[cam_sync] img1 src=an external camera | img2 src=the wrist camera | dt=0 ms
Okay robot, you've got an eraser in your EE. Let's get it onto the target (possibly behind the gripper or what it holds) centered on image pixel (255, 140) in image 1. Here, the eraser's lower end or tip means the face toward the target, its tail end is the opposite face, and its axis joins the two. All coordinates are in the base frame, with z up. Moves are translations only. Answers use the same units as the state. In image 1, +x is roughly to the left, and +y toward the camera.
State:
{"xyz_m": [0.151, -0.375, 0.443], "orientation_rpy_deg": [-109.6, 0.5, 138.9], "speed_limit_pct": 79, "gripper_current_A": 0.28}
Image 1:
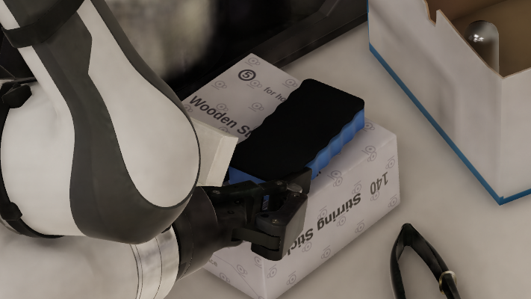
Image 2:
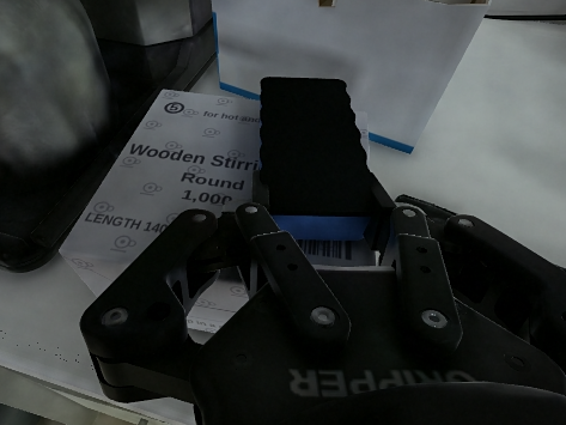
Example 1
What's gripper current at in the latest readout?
0.28 A
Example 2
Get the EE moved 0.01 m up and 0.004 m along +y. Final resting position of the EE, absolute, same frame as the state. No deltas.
[0.151, -0.371, 0.453]
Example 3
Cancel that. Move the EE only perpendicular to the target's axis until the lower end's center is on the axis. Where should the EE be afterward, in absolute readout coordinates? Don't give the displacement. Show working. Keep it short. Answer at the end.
Now at [0.151, -0.375, 0.443]
Move by [0.028, -0.022, 0.000]
x: 0.151 + 0.028 = 0.179
y: -0.375 - 0.022 = -0.397
z: 0.443 + 0.000 = 0.443
Answer: [0.179, -0.397, 0.443]
